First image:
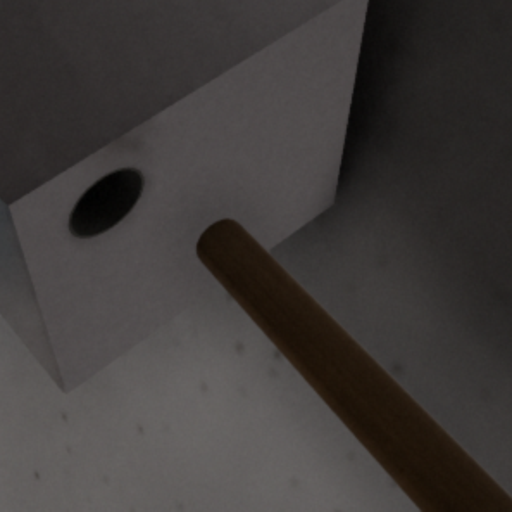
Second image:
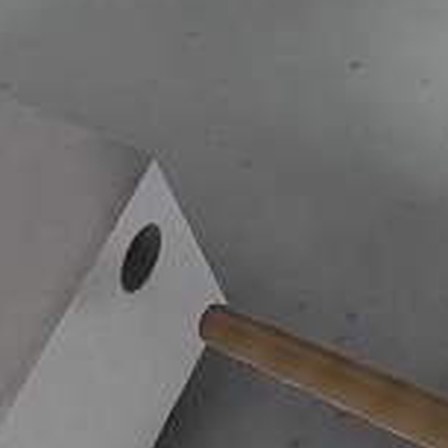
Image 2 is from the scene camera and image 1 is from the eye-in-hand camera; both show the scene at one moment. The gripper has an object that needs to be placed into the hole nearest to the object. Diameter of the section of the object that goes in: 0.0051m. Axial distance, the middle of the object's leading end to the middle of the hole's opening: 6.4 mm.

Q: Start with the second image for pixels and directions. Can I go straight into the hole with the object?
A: Not yet. Move the object 3 mm up in the image and 5 mm closer to the camera. Then push it straight in.
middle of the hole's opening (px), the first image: (107, 203)
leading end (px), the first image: (211, 233)
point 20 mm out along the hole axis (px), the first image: (275, 387)
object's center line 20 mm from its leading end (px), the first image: (387, 421)
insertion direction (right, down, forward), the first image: [-0.64, -0.66, 0.39]
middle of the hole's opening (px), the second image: (141, 258)
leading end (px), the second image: (204, 319)
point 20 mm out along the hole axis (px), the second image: (332, 339)
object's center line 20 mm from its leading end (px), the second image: (388, 401)
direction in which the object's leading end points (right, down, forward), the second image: [-0.90, -0.40, 0.16]
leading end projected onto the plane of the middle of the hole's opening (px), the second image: (148, 295)
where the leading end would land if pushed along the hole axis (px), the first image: (161, 181)
